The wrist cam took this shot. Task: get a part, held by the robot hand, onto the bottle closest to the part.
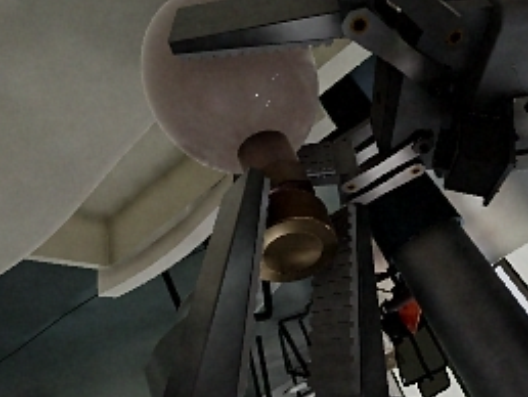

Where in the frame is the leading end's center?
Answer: [286, 221]

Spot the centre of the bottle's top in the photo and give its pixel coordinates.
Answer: [286, 200]

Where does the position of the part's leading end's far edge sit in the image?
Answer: [296, 248]

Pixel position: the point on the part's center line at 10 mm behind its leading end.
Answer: [291, 243]

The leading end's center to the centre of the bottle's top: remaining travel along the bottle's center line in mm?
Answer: 9.3 mm

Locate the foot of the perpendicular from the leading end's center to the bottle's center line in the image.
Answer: [294, 221]

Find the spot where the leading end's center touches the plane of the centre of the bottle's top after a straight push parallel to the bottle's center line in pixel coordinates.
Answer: [277, 200]

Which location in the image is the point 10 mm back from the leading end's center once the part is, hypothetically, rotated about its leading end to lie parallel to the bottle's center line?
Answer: [296, 246]

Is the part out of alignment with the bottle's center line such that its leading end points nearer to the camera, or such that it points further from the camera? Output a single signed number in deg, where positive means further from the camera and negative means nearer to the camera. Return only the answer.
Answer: 17

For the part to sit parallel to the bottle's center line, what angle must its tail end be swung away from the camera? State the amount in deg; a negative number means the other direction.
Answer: 17

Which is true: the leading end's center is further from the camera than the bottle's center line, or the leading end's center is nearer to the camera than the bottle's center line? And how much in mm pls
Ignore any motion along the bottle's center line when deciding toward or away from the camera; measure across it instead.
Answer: 2.0 mm nearer

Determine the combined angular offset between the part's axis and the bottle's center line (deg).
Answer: 18
